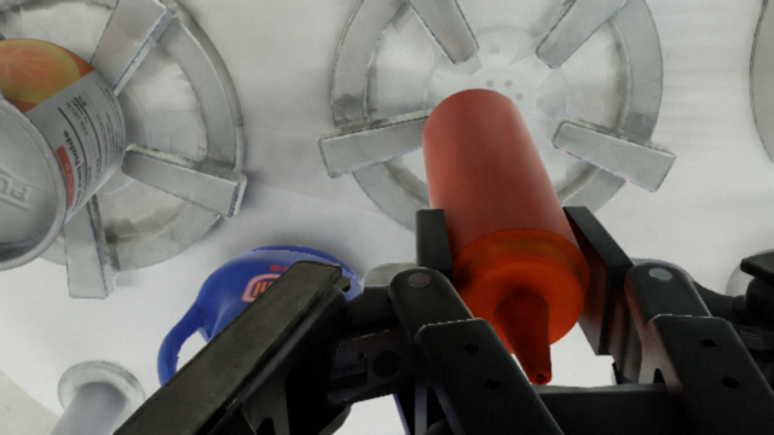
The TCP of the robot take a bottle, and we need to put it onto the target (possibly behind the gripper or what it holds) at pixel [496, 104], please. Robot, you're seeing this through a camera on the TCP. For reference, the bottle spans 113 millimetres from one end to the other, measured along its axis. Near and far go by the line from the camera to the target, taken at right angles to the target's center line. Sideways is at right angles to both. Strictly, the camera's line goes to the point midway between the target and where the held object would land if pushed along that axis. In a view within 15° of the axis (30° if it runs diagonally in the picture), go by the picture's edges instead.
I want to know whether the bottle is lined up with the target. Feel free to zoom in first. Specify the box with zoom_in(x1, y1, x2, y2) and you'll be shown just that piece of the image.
zoom_in(220, 30, 620, 430)
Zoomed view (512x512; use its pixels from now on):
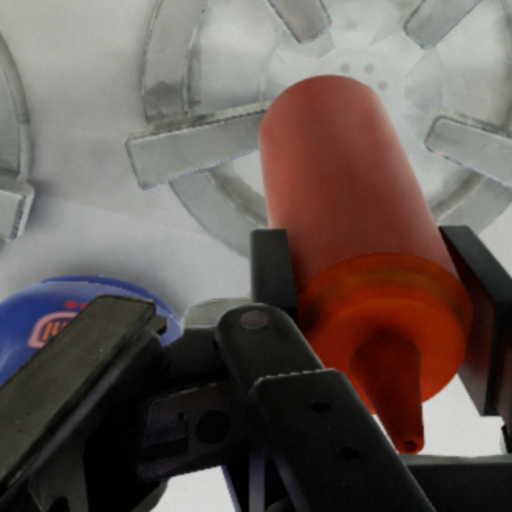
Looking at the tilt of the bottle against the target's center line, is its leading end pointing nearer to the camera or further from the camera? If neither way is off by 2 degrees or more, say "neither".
Nearer
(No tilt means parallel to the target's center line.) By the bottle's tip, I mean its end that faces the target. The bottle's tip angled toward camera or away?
toward
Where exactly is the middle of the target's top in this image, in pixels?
(353, 94)
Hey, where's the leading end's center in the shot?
(324, 135)
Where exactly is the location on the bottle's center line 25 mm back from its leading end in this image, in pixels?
(335, 179)
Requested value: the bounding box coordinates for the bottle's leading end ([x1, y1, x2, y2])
[258, 72, 390, 193]
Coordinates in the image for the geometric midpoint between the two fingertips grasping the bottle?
(356, 269)
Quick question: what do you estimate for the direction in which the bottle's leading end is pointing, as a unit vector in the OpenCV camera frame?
[0.00, -0.53, 0.85]
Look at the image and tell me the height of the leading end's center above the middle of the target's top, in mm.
35.5
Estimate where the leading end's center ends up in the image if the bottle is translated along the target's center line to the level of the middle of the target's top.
(311, 102)
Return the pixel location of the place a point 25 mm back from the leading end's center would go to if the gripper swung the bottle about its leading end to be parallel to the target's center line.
(335, 165)
